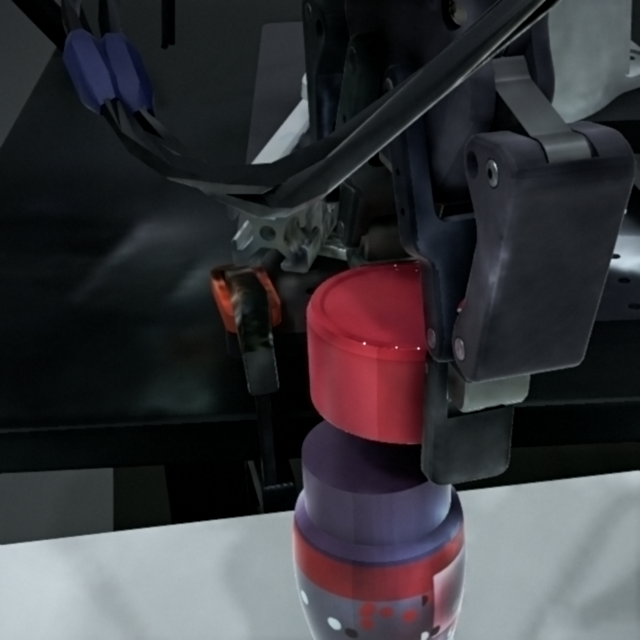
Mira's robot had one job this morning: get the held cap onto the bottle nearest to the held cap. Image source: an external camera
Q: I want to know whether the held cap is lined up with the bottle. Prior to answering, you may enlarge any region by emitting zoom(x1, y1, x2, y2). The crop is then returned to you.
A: zoom(200, 220, 550, 570)
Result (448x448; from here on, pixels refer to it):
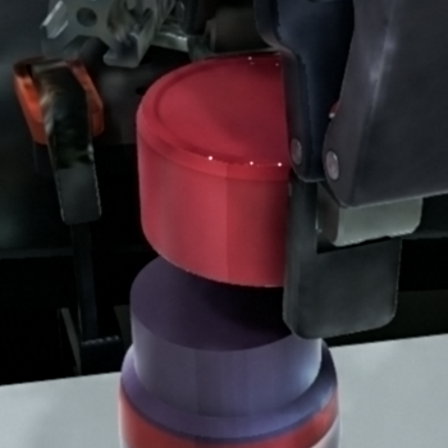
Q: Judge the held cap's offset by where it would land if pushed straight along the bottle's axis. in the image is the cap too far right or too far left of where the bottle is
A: too far right
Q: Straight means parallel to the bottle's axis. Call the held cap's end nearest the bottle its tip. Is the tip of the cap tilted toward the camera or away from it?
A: toward
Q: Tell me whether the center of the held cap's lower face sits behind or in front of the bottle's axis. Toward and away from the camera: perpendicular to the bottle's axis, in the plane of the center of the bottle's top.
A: in front
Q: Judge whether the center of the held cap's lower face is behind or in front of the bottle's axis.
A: in front
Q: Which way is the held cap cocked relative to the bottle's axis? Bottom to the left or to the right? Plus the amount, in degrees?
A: left, 1°
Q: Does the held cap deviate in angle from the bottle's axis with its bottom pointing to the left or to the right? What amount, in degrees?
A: left, 1°
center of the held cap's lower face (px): (264, 220)
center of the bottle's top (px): (224, 292)
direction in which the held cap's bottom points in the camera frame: [0.03, 0.88, 0.47]
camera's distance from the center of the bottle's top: 36.9 cm
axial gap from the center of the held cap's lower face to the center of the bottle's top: 23.1 mm
